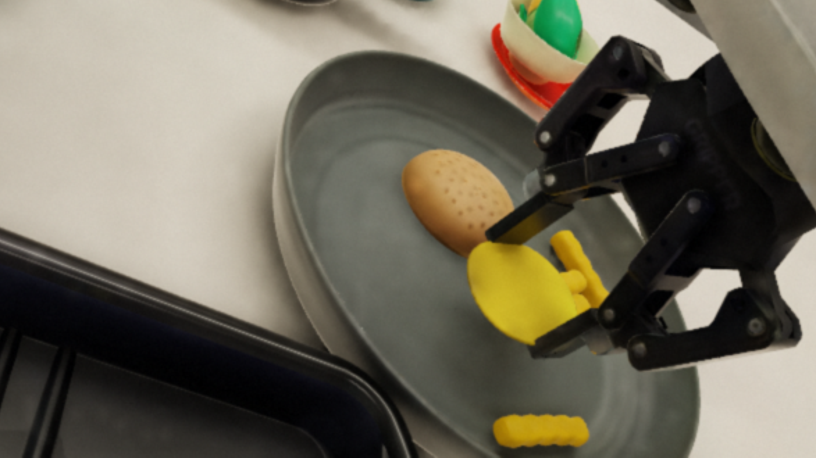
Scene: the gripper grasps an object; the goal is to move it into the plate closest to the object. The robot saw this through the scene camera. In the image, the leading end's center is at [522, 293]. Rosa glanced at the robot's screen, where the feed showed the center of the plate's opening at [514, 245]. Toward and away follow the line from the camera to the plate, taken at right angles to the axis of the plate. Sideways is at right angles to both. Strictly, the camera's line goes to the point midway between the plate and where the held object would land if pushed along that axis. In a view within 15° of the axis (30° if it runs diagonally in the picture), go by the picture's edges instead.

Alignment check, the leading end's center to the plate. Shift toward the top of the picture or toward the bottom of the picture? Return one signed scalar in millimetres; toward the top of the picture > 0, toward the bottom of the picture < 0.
19.0
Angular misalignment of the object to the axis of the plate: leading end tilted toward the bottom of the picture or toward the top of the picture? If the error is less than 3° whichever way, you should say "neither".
up
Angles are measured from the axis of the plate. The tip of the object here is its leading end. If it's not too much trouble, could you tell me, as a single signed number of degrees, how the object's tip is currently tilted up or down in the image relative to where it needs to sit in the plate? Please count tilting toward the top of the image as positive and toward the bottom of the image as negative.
+4°
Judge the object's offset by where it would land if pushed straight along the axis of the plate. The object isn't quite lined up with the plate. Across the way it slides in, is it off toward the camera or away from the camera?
toward
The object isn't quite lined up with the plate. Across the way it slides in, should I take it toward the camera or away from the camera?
away
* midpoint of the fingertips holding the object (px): [516, 297]
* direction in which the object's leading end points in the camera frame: [-0.64, 0.54, 0.55]
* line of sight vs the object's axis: 57°
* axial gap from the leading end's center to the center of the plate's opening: 1.9 mm
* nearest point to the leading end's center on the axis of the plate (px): [516, 243]
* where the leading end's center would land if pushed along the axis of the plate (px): [519, 295]
